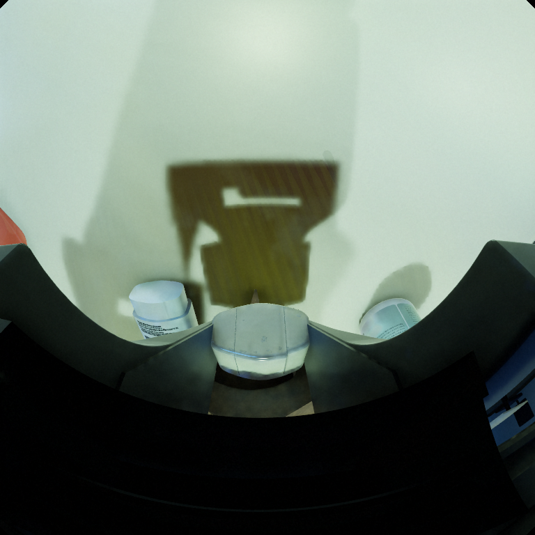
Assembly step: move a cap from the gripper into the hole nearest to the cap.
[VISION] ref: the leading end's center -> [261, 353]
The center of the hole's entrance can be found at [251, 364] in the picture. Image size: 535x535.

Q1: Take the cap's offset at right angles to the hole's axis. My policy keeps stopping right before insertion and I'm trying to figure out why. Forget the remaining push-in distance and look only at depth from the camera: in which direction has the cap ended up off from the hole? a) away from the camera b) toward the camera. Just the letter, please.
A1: a
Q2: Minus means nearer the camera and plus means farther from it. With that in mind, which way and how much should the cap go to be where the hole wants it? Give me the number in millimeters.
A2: -3 mm
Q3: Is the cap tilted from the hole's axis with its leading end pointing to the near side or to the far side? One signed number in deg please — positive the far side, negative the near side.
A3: +13
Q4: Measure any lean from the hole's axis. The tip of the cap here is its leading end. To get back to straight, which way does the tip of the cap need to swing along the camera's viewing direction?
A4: Toward the camera
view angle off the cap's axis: 24°
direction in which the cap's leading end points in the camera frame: [0.00, 0.69, 0.73]
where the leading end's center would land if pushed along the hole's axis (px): [261, 358]
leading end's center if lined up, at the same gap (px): [251, 359]
